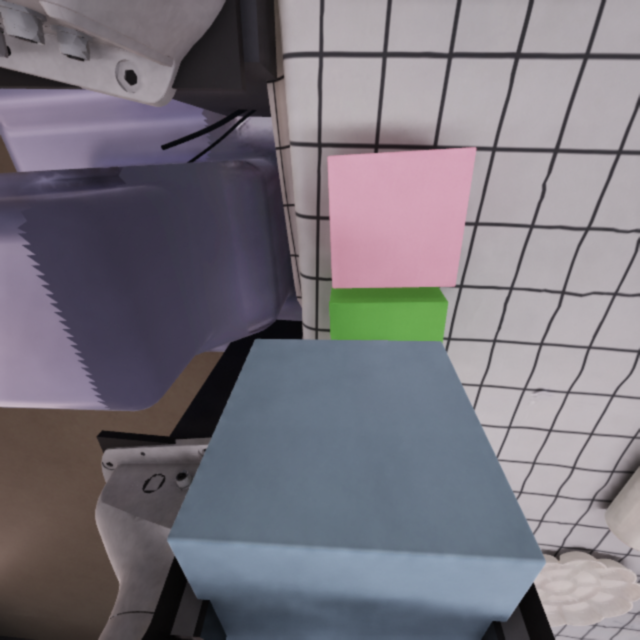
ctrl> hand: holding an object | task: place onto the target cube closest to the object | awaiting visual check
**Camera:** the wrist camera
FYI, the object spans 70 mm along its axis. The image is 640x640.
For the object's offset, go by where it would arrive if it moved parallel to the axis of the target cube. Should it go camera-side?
No.

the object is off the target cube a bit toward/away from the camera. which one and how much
toward, 6.0 mm

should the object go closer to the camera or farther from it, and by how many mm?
farther from the camera, 6.0 mm

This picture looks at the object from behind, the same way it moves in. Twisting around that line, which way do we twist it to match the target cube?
Counterclockwise.

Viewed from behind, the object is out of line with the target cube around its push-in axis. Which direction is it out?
Clockwise

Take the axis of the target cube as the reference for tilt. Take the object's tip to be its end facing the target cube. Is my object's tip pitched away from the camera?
No.

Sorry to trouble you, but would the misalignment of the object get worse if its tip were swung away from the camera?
No

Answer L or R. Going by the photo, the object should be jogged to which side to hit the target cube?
R
